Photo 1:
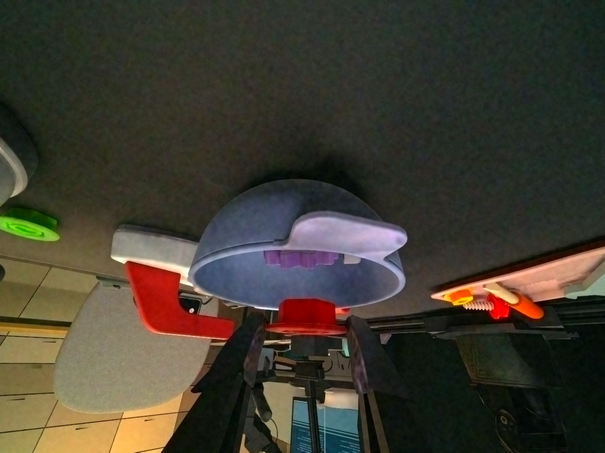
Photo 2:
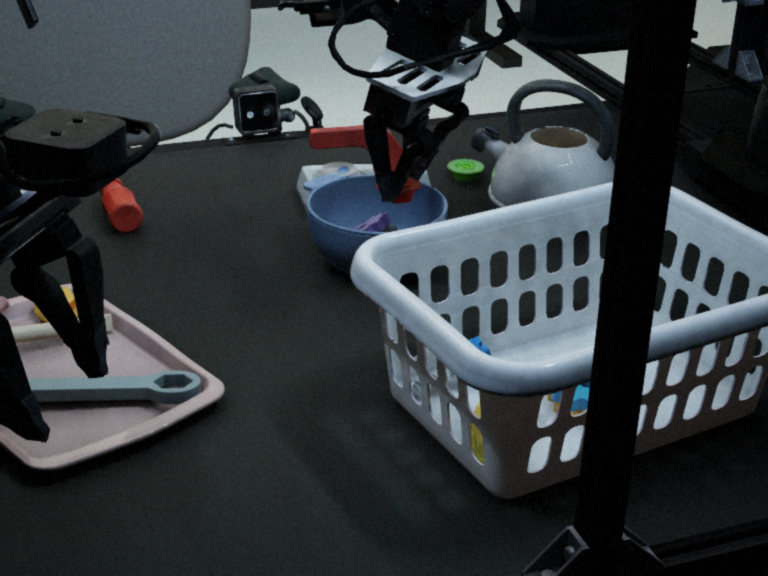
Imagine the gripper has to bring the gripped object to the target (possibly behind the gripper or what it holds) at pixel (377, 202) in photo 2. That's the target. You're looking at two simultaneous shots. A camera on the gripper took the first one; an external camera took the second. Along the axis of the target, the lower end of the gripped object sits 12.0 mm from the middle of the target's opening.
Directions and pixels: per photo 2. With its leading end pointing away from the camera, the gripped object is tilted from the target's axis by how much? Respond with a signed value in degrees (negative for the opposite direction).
-0.8
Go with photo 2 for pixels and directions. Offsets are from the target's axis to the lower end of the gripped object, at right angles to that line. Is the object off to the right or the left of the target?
It's off to the right.
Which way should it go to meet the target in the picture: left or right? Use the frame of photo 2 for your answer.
Left
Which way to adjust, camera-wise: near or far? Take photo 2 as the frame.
Far.
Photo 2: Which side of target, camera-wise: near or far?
Near.
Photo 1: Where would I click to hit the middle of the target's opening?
(296, 290)
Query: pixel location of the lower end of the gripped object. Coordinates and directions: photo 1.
(306, 303)
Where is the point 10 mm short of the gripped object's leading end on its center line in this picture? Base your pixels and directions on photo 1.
(305, 326)
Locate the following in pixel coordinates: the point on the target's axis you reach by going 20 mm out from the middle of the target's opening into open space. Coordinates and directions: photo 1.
(295, 327)
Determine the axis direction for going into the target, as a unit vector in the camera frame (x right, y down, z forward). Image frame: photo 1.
[0.03, -0.86, 0.51]
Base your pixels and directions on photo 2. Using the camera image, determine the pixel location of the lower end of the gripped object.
(398, 197)
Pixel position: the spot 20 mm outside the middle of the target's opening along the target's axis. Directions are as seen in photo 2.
(378, 181)
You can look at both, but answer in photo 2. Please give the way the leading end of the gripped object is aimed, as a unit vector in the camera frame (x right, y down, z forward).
[0.00, 0.89, 0.46]
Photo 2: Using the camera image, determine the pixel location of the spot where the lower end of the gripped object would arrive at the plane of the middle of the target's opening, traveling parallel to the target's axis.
(398, 210)
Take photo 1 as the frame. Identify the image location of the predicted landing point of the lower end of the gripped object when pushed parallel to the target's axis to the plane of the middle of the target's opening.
(306, 278)
